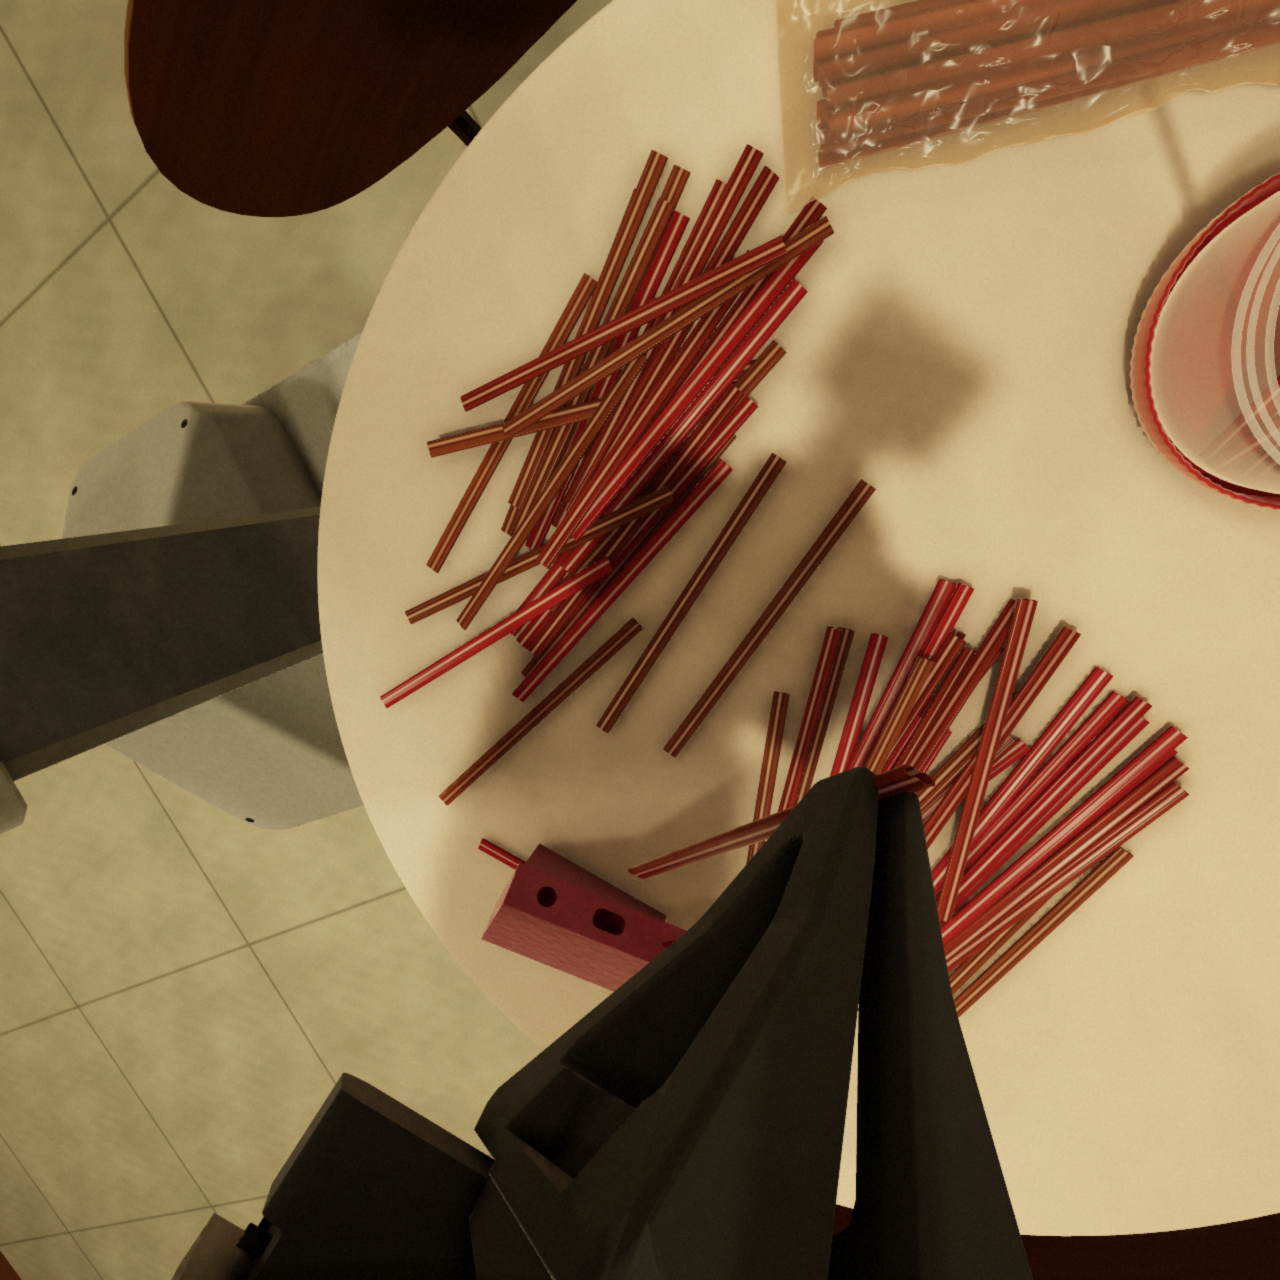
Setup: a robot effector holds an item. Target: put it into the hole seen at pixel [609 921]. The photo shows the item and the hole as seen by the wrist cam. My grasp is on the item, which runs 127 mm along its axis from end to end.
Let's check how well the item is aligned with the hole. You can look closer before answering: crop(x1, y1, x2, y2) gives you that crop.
crop(580, 840, 710, 970)
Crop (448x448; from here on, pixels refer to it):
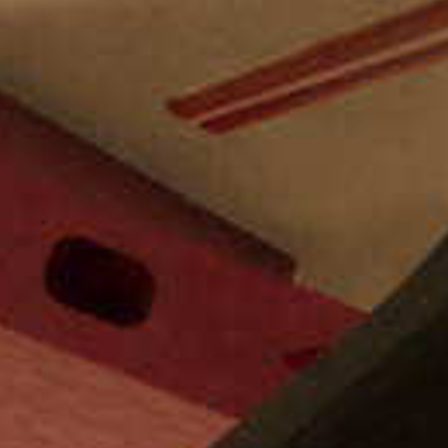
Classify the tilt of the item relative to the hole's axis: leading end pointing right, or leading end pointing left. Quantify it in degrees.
left, 3°
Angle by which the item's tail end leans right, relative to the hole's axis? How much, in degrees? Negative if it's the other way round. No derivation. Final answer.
3
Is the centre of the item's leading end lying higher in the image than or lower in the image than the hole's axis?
higher
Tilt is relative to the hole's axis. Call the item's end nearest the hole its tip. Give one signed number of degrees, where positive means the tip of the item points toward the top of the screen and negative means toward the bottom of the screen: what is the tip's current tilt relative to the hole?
8
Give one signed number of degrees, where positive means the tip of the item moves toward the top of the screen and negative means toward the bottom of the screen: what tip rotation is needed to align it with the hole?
-8
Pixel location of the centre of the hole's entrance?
(100, 281)
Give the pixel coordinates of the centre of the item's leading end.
(196, 114)
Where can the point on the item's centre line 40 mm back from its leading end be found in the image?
(378, 51)
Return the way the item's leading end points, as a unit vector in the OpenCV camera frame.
[-0.34, 0.40, 0.85]
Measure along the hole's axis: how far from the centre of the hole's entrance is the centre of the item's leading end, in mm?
23 mm
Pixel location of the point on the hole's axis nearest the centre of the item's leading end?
(169, 224)
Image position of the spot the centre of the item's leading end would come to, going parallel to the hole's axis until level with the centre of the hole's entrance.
(126, 179)
